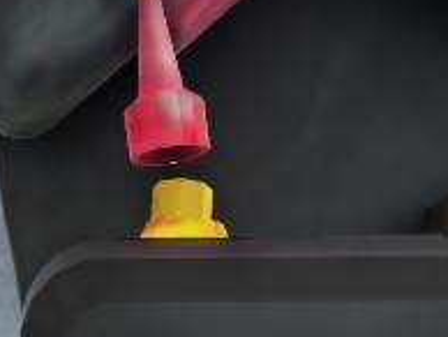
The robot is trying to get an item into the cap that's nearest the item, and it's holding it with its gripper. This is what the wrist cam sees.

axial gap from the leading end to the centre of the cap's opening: 8.2 mm
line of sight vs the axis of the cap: 78 degrees
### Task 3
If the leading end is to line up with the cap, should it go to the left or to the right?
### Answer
left
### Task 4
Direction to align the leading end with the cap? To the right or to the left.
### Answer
left
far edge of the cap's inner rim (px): (170,162)
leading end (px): (182,189)
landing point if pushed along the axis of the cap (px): (178,156)
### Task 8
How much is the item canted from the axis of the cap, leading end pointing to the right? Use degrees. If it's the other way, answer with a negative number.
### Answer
10
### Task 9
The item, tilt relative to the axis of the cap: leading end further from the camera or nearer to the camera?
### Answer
further
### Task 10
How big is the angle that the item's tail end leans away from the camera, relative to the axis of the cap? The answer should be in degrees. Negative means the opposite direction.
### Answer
-11
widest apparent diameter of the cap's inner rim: 67 px
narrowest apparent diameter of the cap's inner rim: 16 px
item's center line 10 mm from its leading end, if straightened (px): (187,229)
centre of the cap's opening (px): (169,154)
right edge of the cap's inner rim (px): (203,149)
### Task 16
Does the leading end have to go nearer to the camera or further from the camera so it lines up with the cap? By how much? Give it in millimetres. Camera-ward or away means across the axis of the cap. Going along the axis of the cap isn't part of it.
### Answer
Hard to tell from this view: probably between 11.0 mm nearer and 0.0 mm. I'd look again from closer, or from another side.
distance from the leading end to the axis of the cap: 4.0 mm
